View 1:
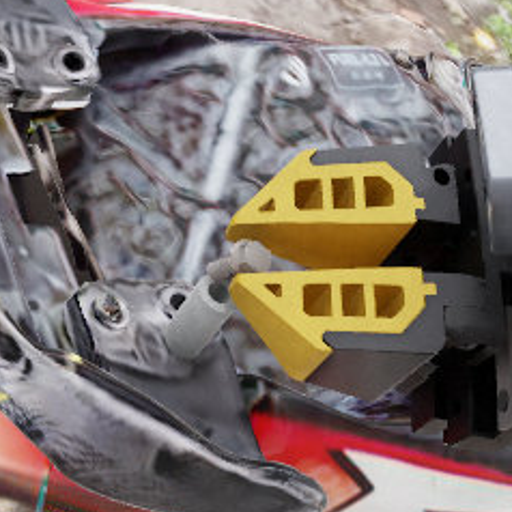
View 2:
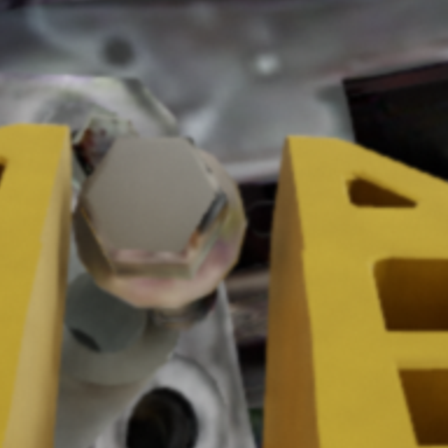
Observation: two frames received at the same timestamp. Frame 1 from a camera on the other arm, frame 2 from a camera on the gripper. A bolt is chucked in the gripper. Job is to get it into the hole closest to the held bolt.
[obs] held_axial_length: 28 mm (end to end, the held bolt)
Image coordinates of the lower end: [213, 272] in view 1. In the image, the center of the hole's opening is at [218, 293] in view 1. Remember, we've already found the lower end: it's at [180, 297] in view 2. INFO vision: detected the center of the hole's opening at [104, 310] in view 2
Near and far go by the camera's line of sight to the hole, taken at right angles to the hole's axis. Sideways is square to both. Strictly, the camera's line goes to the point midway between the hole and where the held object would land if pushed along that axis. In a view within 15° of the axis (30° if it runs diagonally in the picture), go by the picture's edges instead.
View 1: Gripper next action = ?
Swing the bolt's upper end 18 degrees left and 12 degrees away from the camera, pivoting on its lower end. Move the bolt 5.5 mm right and 4.4 mm towards the camera. Then guide it straight in.
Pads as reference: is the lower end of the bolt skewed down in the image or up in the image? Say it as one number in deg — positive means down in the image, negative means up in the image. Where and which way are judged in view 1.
-6
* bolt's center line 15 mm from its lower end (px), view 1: [237, 263]
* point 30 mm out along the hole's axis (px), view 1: [255, 243]
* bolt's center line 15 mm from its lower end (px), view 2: [167, 250]
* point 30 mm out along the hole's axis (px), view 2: [199, 165]
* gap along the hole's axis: 1.9 mm
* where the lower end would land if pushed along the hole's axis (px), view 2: [175, 304]
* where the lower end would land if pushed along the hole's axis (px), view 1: [211, 275]
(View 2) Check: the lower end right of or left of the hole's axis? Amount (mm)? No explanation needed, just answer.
6.9 mm right
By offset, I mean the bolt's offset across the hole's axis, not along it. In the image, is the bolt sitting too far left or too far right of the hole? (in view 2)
Right
